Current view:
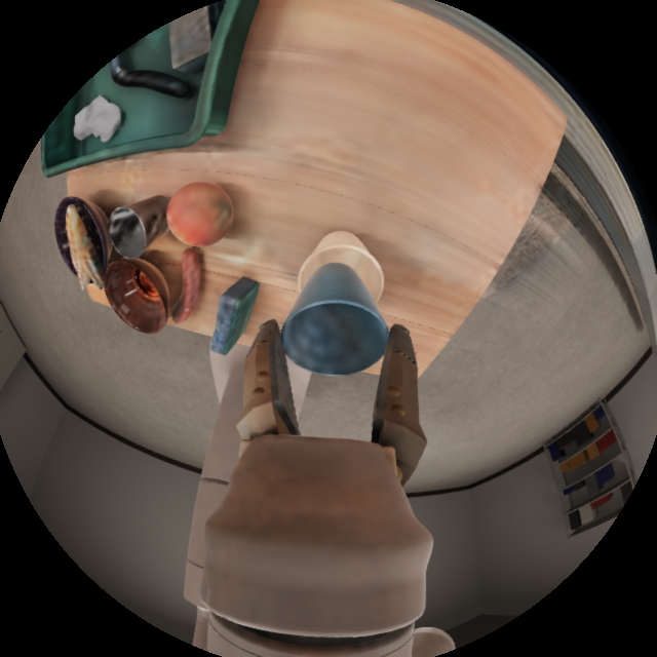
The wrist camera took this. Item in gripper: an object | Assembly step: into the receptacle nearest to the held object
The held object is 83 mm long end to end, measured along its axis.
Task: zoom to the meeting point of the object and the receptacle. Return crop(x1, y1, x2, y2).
crop(240, 160, 450, 370)
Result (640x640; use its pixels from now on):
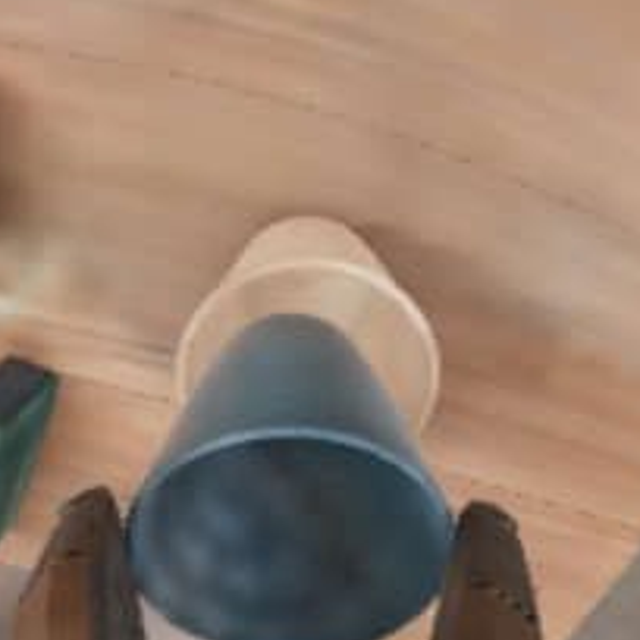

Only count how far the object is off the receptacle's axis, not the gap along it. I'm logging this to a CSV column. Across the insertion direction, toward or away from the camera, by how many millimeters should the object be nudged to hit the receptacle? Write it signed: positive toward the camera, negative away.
-5.3

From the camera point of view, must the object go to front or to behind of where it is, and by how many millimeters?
To behind, 5.3 mm

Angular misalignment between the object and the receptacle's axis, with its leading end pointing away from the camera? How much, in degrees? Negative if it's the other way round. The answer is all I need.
-3

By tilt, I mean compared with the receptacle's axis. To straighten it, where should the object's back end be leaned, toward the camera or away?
It should be leaned toward the camera.

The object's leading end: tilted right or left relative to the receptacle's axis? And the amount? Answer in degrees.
0°

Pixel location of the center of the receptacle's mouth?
[307, 384]

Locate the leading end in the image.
[290, 375]

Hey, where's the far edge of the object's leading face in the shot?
[291, 433]

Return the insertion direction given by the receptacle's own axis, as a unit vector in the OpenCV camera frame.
[0.03, -0.66, 0.75]

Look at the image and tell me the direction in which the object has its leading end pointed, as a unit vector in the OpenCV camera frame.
[0.03, -0.69, 0.72]

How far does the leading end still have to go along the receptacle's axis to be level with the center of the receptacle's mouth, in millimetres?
3.0 mm

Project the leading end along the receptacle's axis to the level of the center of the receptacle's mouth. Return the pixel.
[290, 370]
